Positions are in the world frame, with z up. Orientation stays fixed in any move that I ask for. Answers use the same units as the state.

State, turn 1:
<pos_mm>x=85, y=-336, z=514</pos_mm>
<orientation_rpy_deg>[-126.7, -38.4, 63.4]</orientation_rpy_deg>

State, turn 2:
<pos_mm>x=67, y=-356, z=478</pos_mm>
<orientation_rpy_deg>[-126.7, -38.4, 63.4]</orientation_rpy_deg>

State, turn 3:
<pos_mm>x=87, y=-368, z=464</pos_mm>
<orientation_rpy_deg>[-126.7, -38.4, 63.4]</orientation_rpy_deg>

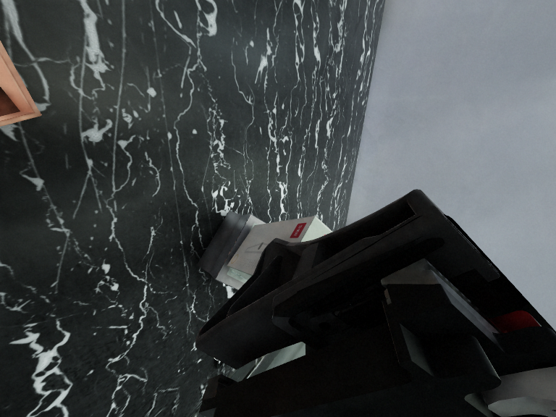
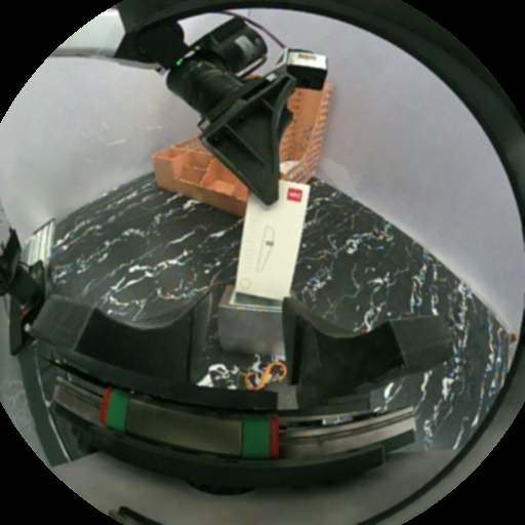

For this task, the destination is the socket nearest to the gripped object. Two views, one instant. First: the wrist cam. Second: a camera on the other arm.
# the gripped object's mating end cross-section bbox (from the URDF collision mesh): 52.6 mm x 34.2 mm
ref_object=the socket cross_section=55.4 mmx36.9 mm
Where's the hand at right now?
x=87, y=-368, z=464
